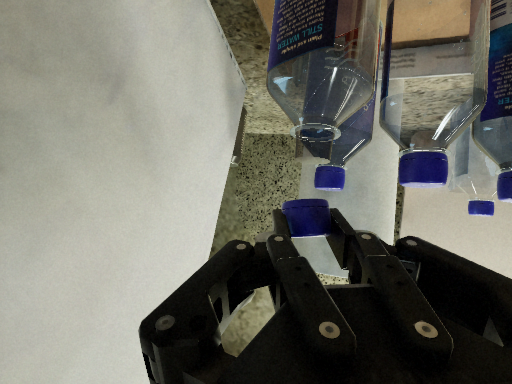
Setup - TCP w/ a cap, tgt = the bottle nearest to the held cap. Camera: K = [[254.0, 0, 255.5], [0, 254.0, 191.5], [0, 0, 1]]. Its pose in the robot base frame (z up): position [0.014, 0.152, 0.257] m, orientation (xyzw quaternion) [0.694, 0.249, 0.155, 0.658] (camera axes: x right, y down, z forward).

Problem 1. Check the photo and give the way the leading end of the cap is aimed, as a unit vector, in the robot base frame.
[-0.07, -0.17, -0.98]
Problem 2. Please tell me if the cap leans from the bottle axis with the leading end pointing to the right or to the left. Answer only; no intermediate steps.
Left
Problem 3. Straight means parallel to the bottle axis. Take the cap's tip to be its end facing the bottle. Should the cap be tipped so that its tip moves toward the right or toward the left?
Its tip should move toward the right.
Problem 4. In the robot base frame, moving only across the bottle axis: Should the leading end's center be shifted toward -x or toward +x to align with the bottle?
+x
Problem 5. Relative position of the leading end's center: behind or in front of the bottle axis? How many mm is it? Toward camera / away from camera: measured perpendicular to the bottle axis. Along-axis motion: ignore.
Can't tell exactly from this view: probably between 15.0 mm in front and 2.0 mm in front. I'd look again from closer, or from another side.
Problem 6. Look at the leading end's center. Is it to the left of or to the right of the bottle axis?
Left
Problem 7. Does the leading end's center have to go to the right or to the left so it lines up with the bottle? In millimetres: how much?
Right, 2.4 mm
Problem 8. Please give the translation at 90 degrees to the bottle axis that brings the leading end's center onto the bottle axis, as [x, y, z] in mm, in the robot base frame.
[4.3, -1.0, 0.0]
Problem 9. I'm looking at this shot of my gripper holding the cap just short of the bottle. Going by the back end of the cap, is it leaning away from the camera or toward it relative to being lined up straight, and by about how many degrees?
Toward the camera, 4.5°
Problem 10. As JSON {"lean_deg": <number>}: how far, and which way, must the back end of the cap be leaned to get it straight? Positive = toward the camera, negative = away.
{"lean_deg": -4.5}
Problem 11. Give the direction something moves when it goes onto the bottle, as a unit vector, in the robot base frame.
[0.00, 0.00, -1.00]
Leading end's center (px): (304, 202)
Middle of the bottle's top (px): (312, 160)
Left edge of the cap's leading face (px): (281, 203)
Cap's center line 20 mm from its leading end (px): (306, 233)
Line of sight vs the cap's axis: 81.8°
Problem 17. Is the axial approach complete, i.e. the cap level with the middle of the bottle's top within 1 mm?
No
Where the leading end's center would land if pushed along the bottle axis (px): (308, 159)
